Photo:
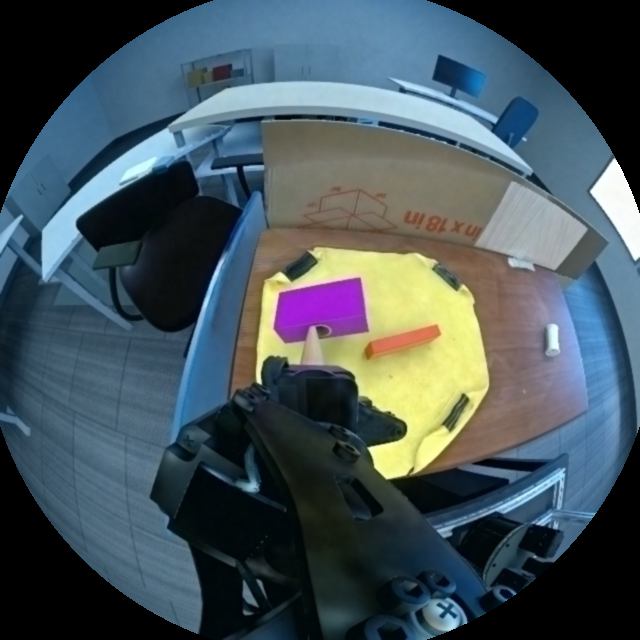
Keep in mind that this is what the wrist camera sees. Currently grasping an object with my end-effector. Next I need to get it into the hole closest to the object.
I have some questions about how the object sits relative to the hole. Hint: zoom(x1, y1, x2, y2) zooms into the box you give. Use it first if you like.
zoom(250, 280, 350, 380)
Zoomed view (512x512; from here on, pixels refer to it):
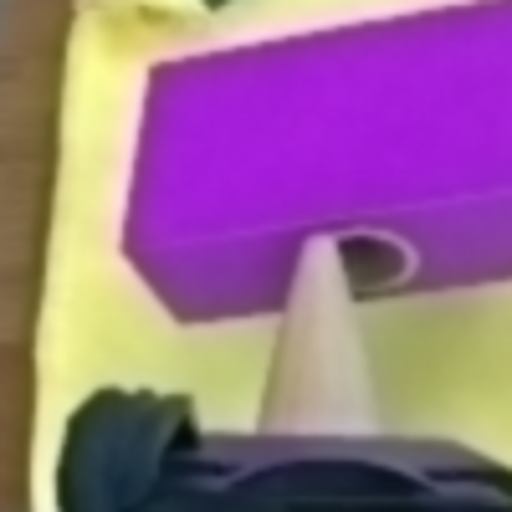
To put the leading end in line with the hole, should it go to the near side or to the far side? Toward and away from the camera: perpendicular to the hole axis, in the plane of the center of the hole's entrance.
far side
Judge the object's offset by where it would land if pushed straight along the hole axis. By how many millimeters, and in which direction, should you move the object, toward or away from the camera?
8 mm away from the camera
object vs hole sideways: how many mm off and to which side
7 mm, left
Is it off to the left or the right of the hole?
left
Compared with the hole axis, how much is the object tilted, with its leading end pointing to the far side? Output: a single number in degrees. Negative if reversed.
-18
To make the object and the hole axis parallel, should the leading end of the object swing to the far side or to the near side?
far side
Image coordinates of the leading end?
[320, 233]
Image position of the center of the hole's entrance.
[361, 261]
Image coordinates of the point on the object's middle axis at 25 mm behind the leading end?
[315, 392]
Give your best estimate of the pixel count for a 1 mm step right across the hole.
6.2
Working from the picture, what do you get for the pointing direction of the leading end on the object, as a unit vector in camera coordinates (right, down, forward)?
[0.02, -0.95, 0.32]
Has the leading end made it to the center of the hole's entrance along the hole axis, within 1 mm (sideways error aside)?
yes
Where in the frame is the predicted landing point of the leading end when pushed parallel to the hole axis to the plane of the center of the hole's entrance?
[320, 232]
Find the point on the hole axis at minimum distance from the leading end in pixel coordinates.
[361, 263]
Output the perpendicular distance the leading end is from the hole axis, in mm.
10 mm
